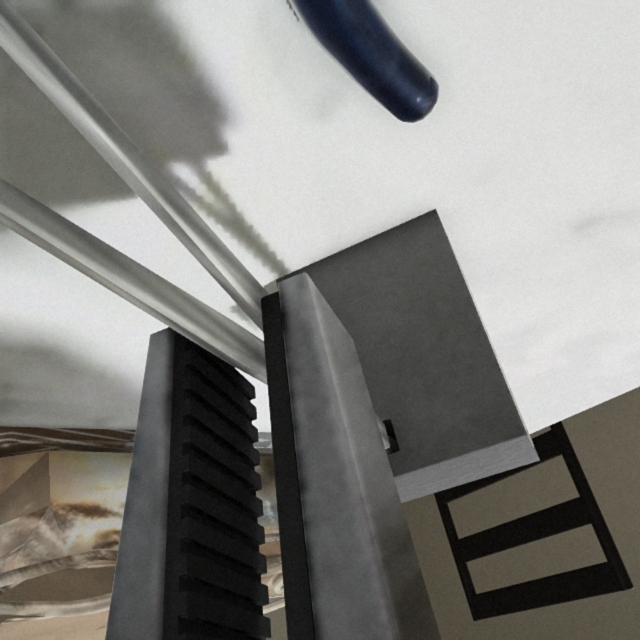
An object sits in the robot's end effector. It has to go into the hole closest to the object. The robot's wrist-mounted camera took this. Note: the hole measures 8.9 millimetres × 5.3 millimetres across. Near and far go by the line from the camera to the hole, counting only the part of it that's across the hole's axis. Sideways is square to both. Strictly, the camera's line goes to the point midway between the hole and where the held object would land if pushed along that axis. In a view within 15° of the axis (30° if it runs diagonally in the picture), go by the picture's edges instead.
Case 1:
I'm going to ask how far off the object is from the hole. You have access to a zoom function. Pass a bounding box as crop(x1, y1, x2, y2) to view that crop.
crop(350, 390, 450, 490)
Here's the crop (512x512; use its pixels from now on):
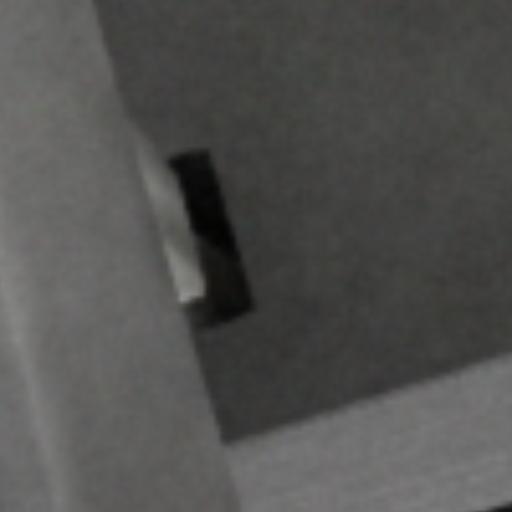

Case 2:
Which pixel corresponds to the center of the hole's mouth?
(182, 243)

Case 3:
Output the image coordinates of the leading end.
(168, 244)

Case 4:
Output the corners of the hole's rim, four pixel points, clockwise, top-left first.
(111, 177), (207, 144), (256, 312), (158, 345)

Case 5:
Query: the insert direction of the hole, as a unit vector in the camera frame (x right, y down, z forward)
[0.40, 0.35, 0.85]

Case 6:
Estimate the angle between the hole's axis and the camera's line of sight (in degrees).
20

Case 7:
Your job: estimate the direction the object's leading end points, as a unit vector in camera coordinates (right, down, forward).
[0.41, 0.42, 0.81]

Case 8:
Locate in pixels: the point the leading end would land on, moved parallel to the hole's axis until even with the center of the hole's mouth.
(182, 252)

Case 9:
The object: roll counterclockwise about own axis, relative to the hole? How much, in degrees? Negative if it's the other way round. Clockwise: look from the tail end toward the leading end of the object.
-1

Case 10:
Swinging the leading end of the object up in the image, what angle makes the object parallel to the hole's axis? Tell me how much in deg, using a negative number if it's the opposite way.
+3

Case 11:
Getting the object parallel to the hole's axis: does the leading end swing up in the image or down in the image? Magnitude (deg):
3° up
